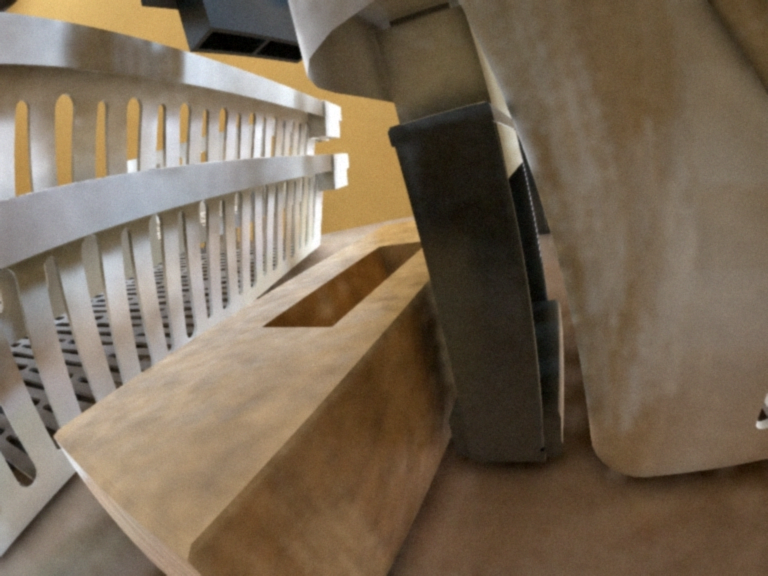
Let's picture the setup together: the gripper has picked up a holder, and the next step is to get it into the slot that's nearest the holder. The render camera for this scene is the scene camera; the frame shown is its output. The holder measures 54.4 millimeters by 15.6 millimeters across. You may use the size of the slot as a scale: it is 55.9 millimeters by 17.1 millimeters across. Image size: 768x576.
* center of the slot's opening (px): (362, 274)
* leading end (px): (261, 47)
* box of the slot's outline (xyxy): [261, 240, 430, 327]
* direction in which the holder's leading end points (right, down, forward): [0.37, 0.91, 0.18]
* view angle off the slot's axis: 75 degrees
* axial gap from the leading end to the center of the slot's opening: 63.2 mm
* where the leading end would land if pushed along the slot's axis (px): (318, 277)
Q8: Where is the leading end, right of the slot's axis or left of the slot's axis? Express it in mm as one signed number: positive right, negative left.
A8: -11.1
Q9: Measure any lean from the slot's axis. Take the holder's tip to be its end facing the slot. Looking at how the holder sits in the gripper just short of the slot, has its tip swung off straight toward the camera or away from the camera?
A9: Its tip has swung 8° toward the camera.
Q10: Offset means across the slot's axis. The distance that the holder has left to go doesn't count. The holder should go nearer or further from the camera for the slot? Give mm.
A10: Nearer, 9.3 mm.
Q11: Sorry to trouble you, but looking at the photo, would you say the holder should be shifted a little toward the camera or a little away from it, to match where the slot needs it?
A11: toward
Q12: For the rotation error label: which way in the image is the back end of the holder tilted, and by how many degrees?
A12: Left, 8°
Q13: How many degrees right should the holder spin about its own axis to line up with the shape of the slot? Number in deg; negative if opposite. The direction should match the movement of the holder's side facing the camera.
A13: +4
